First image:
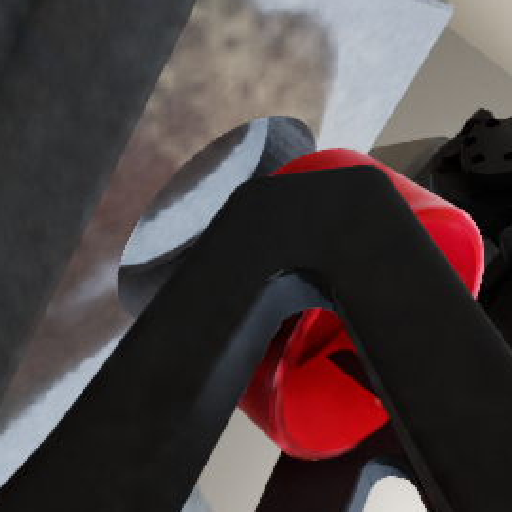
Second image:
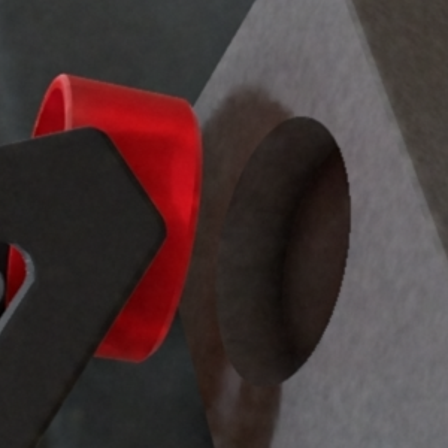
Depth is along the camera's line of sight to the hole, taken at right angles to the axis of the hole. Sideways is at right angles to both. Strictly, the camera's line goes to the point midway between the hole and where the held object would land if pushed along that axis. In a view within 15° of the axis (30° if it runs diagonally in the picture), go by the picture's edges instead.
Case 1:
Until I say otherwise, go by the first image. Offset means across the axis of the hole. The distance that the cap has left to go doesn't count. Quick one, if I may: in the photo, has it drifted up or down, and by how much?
Up, 1.6 mm
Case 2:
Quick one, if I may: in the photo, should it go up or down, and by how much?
Down, 1.6 mm
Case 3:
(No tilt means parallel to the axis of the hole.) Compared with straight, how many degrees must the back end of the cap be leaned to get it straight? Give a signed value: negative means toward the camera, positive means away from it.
+12.2°
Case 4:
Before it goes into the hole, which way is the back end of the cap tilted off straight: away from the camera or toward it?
The back end is tilted 12.2° toward the camera.
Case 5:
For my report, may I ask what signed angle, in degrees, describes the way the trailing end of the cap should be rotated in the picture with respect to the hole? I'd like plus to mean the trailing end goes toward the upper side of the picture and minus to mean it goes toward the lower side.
-4.4°
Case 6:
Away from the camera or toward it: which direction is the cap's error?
Toward the camera.
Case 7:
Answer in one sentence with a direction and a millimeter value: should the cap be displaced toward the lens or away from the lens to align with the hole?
It should be displaced 4.3 mm away from the lens.
